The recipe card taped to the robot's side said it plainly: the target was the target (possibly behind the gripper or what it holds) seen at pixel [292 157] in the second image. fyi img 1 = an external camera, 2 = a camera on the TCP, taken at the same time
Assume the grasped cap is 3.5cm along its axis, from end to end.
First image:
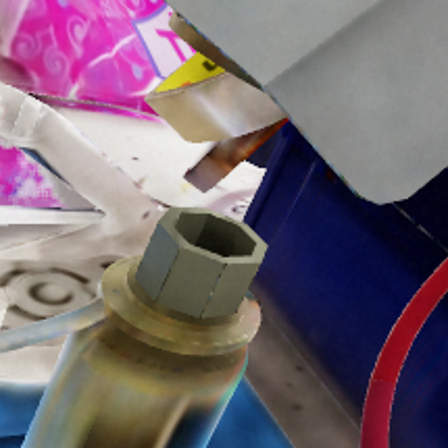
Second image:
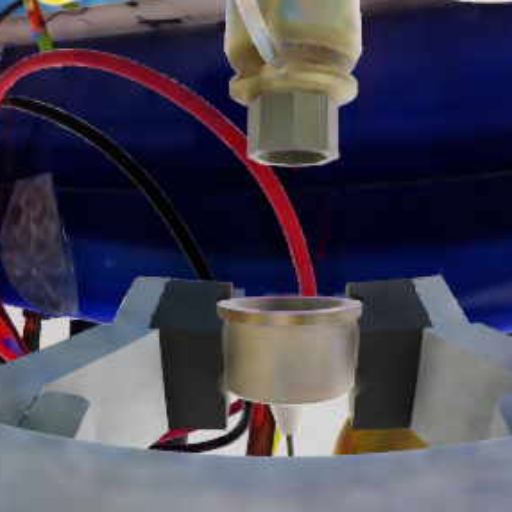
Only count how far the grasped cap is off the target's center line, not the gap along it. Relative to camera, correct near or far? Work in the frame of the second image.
Far
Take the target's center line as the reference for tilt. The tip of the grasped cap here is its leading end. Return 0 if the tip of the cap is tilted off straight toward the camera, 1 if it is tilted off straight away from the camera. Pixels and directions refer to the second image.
0
